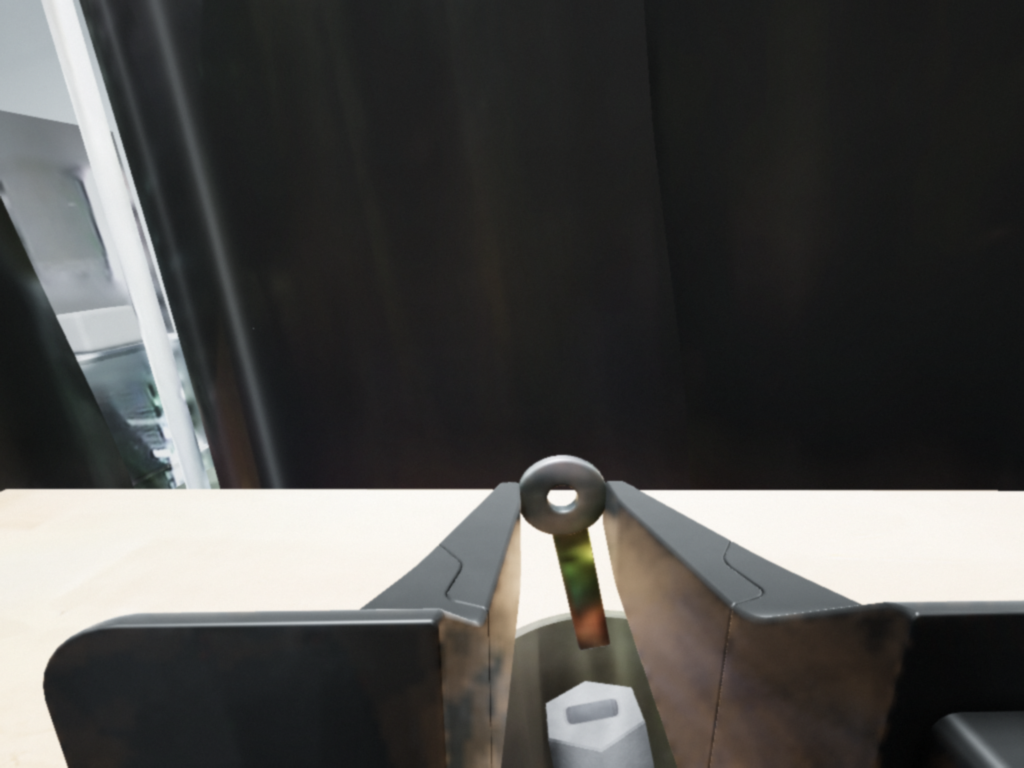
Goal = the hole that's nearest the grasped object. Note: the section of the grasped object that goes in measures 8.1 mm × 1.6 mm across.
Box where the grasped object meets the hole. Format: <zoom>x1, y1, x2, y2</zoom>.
<zoom>480, 508, 740, 768</zoom>
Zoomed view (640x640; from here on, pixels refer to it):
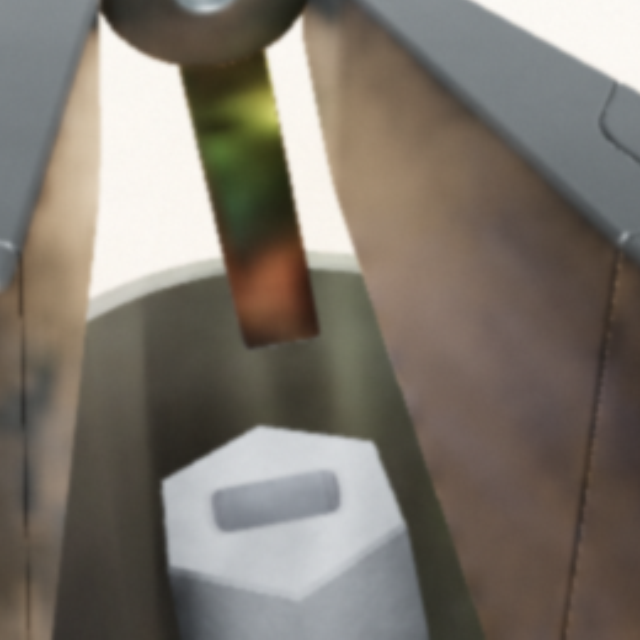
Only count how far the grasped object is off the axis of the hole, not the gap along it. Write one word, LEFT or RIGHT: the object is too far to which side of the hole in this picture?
RIGHT
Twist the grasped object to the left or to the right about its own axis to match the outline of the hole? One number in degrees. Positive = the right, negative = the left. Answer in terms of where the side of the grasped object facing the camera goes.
3
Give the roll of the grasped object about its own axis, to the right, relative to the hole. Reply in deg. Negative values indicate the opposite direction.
-3
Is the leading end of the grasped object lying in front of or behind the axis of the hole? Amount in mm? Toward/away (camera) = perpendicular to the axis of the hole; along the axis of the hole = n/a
4.6 mm in front
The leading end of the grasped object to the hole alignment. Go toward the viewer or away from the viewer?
away
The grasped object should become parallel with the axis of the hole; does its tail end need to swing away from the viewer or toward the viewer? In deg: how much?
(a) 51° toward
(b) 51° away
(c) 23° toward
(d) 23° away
d
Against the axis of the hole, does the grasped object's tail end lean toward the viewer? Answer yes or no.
yes
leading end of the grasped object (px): (282, 341)
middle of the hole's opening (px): (276, 500)
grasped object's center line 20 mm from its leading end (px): (250, 193)
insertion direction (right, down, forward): [0.19, 0.98, -0.04]
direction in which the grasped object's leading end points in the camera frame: [0.22, 0.91, 0.36]
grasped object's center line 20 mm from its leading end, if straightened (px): (244, 147)
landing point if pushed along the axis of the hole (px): (318, 523)
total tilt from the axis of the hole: 23°
